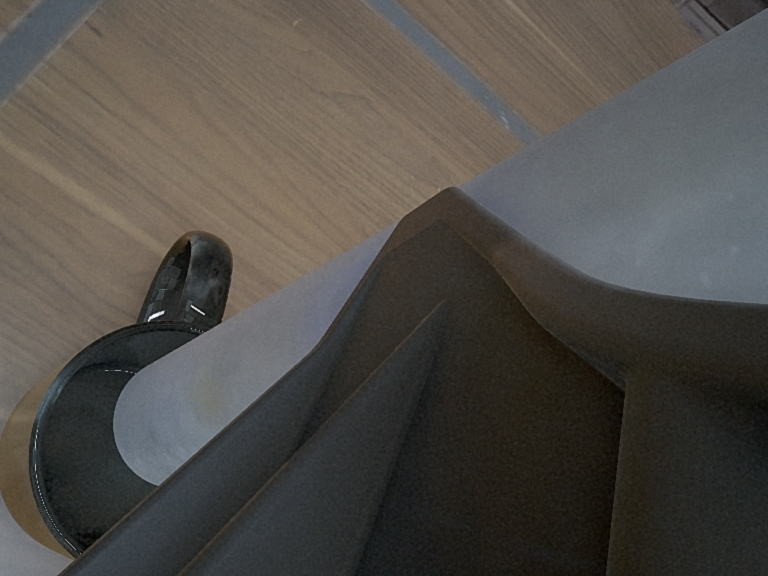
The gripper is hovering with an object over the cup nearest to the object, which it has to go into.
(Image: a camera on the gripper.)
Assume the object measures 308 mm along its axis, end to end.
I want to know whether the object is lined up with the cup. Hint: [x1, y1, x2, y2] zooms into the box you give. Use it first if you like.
[0, 146, 430, 576]
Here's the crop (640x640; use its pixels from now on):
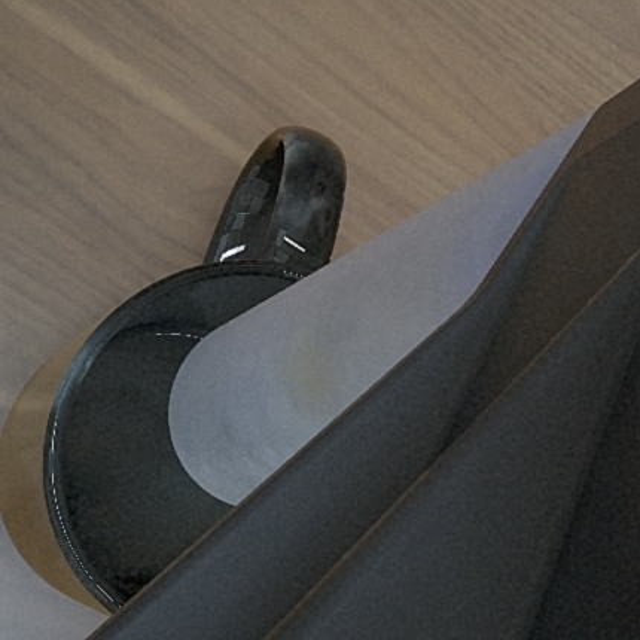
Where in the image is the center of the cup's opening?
(255, 446)
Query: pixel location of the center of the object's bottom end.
(267, 410)
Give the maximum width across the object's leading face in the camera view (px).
195 px
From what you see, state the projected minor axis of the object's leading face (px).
189 px
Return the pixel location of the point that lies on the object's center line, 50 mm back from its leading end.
(347, 385)
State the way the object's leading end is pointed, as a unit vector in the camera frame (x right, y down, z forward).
[-0.55, 0.25, 0.80]
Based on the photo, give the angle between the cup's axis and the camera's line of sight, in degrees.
17°
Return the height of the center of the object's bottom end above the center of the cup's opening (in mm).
4.8 mm
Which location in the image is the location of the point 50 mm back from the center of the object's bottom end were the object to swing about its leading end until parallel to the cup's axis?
(344, 394)
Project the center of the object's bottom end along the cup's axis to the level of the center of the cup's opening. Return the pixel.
(261, 411)
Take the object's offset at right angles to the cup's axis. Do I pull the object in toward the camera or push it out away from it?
Pull it in toward the camera, 2.3 mm.
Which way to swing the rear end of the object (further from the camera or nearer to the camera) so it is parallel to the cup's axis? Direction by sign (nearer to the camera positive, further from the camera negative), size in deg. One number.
+1
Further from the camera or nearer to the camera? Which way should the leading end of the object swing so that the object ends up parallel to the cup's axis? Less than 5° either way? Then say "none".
none
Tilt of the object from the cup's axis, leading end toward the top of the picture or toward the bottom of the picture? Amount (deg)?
down, 2°
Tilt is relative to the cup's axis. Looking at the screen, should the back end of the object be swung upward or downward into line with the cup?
downward
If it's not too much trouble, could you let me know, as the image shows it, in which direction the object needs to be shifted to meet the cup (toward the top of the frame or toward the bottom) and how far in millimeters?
Toward the bottom of the frame, 7.9 mm
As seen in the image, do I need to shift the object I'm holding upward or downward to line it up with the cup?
downward
